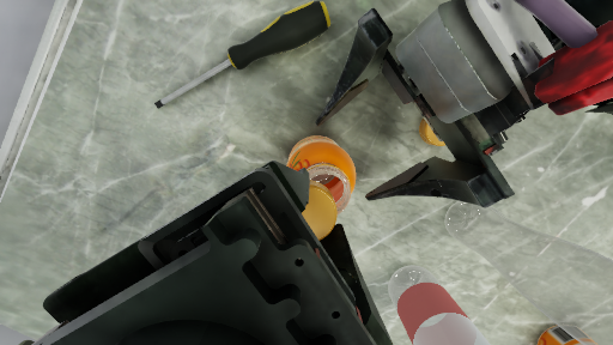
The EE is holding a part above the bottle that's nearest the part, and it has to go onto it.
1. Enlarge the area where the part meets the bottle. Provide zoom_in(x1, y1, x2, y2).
zoom_in(220, 140, 360, 280)
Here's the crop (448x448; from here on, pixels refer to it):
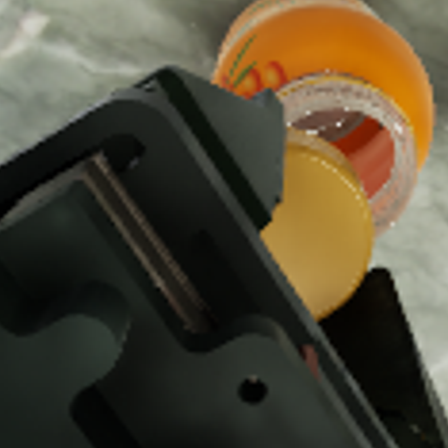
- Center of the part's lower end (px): (272, 218)
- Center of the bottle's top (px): (335, 178)
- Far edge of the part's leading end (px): (286, 304)
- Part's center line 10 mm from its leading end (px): (275, 235)
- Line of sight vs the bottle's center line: 19.9 degrees
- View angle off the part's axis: 20.6 degrees
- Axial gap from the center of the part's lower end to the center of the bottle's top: 4.6 mm
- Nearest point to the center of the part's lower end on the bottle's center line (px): (337, 185)
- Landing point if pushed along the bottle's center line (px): (272, 209)
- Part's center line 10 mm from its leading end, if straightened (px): (273, 237)
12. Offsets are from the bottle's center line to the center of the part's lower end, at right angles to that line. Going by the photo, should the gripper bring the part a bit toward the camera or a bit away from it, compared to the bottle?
A bit toward the camera, 5.3 mm.
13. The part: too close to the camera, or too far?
Too far
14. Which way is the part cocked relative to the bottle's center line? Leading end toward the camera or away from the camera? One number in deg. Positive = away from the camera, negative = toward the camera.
1.4
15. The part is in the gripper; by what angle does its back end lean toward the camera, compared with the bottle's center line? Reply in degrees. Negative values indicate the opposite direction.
1.4
